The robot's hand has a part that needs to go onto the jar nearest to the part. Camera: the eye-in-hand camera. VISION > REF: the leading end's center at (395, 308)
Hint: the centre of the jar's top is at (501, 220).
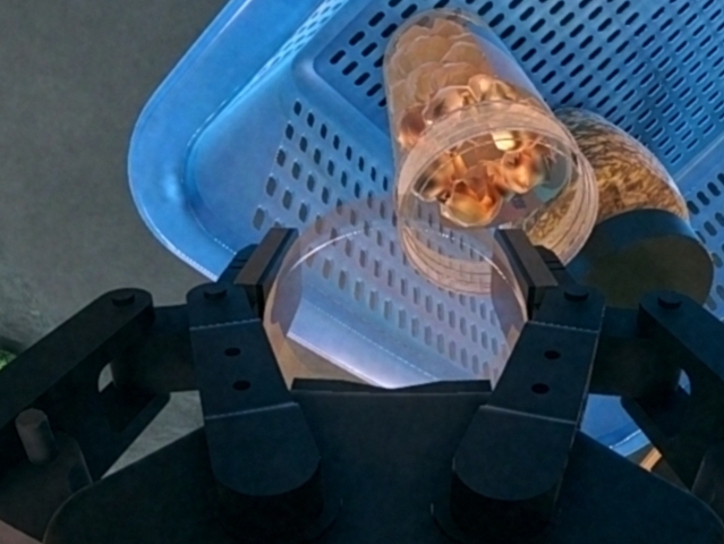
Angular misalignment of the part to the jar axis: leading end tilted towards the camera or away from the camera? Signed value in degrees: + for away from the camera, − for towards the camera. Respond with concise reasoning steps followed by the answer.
Leading end at (395, 308)
10 mm back along its center line: (395, 331)
If it were straight, that would be at (398, 340)
The difference has a component of 8.4 px towards the camera
At about 3.24 px/mm, that's 8.4 / 3.24 = 2.6 mm
Its tail end leans asin(2.6 / 10) = 15° that way, so its leading end points away from the camera
So: 15
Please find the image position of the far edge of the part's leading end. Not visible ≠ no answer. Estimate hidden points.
(420, 400)
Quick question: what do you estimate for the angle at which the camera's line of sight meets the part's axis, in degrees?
30
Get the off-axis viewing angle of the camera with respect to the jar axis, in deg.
38
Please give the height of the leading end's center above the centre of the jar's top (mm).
27.1
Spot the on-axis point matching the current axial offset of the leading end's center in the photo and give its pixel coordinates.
(526, 288)
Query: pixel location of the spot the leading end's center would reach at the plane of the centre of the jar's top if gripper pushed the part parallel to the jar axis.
(389, 236)
